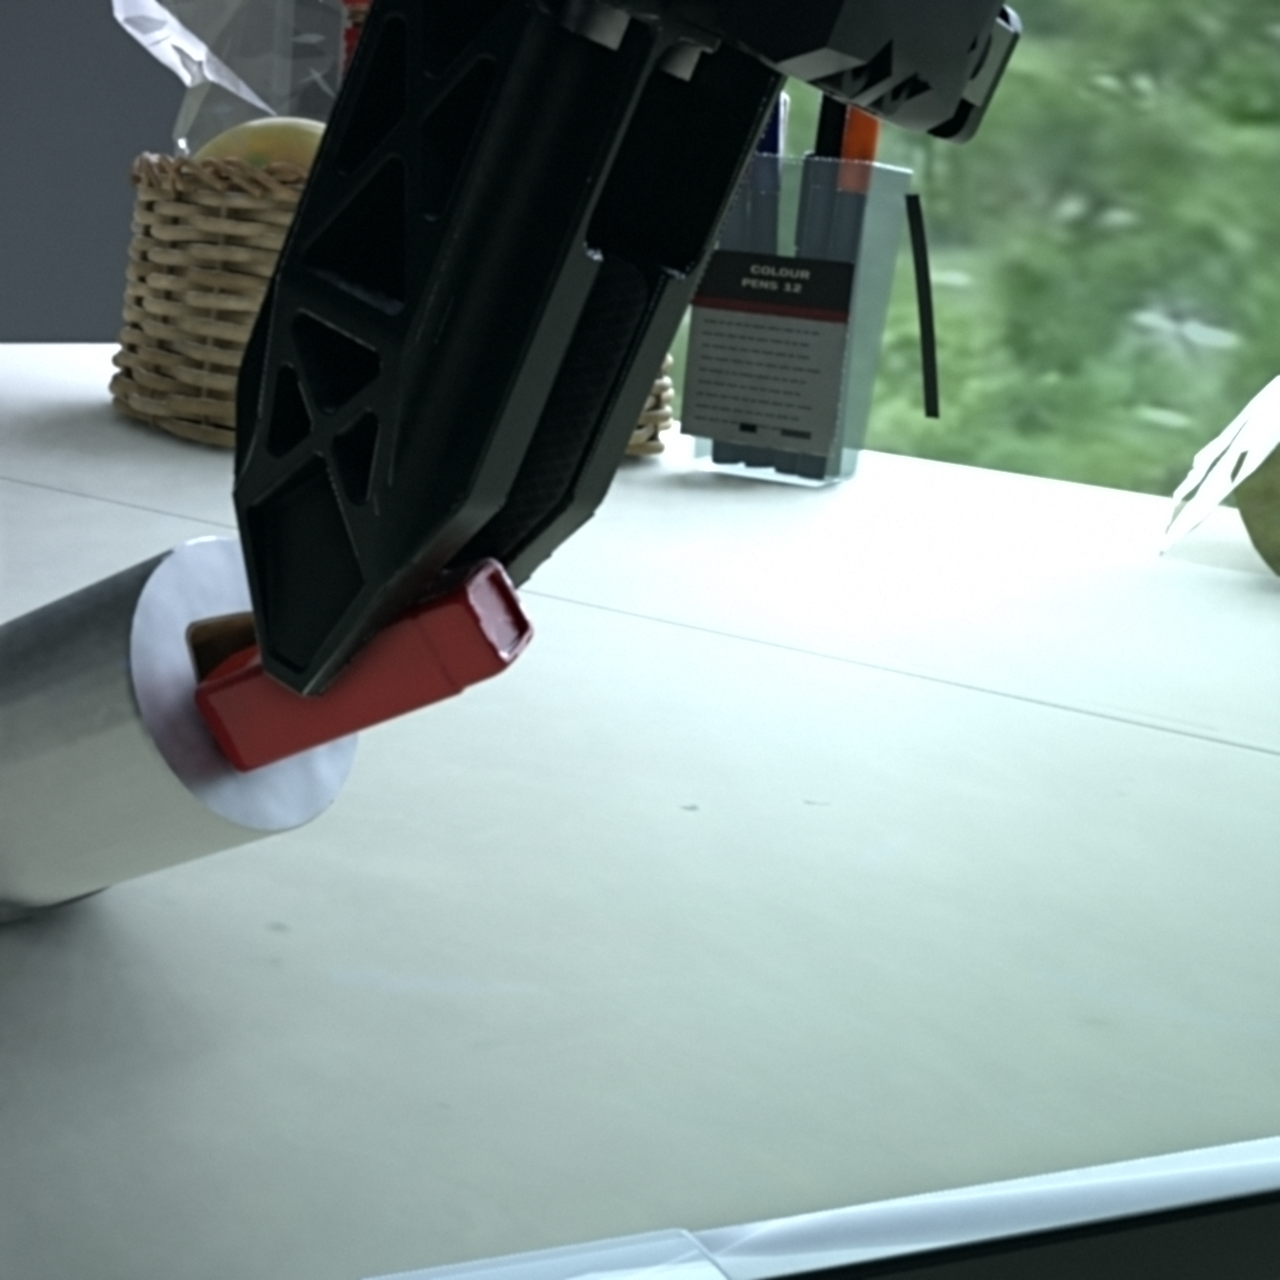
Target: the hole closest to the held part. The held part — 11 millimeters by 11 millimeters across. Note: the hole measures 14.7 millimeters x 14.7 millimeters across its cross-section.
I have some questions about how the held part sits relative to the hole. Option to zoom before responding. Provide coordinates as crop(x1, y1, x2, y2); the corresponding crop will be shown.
crop(10, 460, 480, 930)
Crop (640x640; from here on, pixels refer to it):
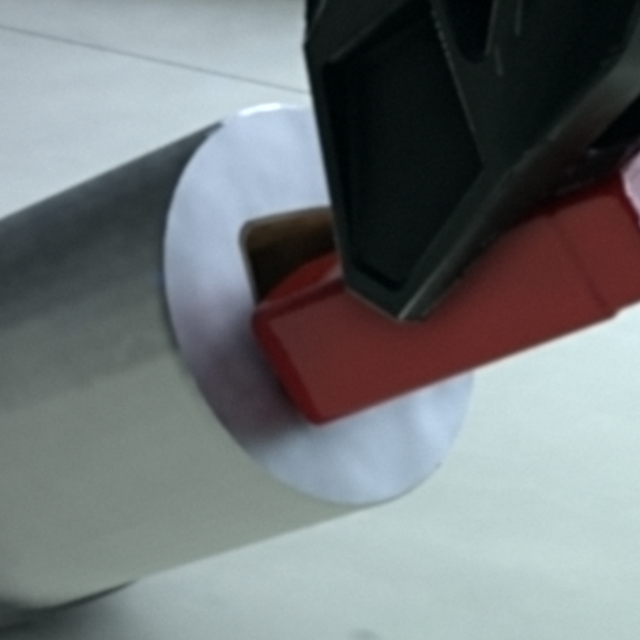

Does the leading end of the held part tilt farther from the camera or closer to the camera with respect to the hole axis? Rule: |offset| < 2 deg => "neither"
closer

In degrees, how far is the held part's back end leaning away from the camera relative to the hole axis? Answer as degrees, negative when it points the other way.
6

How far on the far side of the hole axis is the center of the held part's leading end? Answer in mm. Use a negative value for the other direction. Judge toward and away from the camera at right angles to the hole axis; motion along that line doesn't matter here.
-4.8

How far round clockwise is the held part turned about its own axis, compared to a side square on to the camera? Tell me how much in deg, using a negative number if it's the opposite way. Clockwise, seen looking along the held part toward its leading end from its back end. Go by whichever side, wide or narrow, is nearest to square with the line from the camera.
-15

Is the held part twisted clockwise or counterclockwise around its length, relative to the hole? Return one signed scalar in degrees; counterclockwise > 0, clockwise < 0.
21

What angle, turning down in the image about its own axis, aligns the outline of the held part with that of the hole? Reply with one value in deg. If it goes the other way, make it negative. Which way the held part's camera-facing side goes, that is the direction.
-21

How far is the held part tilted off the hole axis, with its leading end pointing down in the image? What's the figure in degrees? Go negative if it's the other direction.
1

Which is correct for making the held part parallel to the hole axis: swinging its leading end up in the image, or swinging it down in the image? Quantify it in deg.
1 deg up

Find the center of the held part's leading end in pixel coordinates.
[311, 345]

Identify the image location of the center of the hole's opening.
[329, 302]

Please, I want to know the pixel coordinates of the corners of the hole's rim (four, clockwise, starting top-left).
[237, 227], [366, 205], [416, 374], [290, 406]

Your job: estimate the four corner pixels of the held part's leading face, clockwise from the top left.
[240, 318], [309, 256], [377, 370], [313, 437]

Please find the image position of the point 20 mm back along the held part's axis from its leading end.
[508, 269]

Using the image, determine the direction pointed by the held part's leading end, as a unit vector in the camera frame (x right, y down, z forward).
[-0.84, 0.31, 0.45]

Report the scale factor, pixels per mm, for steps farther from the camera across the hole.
8.8

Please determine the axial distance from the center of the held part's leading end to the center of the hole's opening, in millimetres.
1.2

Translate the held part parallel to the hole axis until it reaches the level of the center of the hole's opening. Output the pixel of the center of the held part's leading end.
[300, 349]
